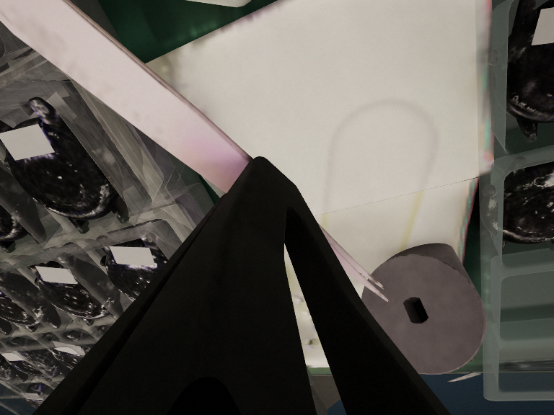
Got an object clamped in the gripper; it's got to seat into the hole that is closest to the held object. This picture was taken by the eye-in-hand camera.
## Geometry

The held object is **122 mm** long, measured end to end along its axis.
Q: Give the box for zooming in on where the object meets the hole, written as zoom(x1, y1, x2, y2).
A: zoom(330, 220, 460, 350)
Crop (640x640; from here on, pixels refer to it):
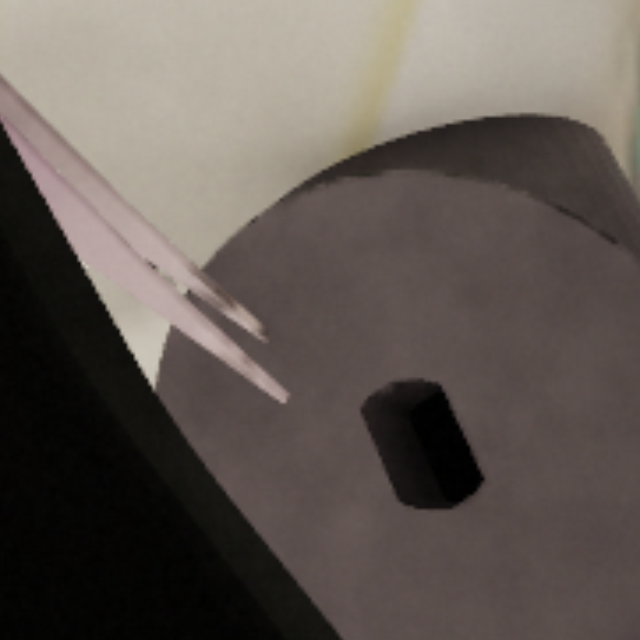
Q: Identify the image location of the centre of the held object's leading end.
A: (273, 365)
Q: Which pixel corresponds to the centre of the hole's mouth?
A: (420, 444)
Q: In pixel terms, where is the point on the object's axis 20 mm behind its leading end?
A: (131, 251)
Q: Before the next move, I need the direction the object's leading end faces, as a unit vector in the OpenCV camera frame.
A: [0.68, 0.54, 0.50]
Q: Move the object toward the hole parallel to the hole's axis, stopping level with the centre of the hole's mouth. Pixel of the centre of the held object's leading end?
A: (330, 377)
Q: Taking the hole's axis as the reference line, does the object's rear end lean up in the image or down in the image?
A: up
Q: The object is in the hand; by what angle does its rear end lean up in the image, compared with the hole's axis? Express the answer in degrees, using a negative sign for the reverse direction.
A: 19
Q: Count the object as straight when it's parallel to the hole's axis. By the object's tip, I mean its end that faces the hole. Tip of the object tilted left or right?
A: Right
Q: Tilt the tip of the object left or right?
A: Left
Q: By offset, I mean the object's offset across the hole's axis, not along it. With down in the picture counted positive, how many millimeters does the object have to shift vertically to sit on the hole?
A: 5 mm
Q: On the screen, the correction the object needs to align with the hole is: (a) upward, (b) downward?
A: (b) downward
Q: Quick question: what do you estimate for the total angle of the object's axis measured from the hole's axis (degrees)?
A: 21
